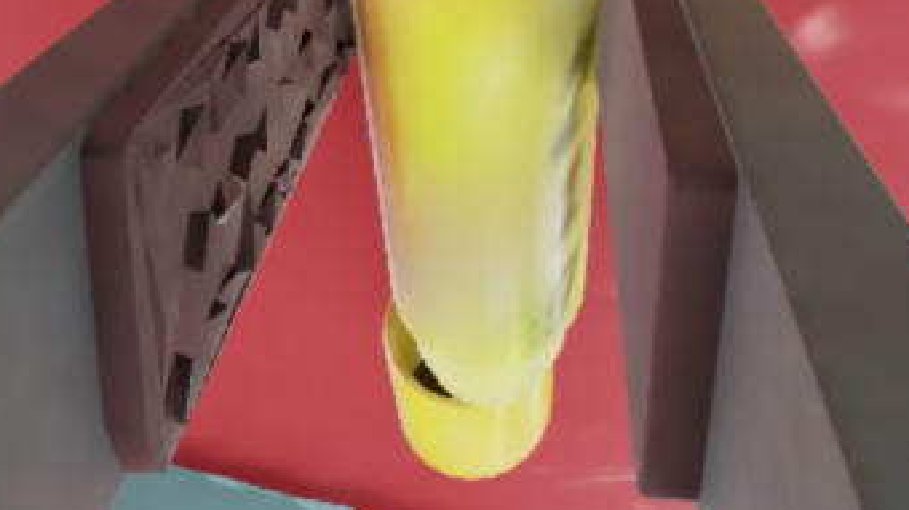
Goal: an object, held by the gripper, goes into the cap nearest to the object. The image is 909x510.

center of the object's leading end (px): (490, 344)
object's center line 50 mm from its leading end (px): (482, 93)
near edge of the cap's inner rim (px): (473, 400)
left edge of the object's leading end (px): (428, 349)
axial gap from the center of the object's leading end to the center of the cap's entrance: 0.17 cm
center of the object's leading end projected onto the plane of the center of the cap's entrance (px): (491, 349)
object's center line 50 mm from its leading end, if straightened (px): (478, 118)
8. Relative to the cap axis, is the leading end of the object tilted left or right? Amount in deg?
left, 1°
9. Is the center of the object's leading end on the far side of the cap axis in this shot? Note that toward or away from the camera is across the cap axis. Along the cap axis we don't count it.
no
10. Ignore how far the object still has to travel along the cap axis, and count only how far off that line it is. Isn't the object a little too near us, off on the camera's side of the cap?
Yes
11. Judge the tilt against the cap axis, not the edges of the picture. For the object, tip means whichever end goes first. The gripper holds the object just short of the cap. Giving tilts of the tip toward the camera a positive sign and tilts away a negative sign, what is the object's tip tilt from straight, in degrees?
+4°
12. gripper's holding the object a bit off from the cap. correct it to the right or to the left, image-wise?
to the left
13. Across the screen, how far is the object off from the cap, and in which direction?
2.8 mm to the right
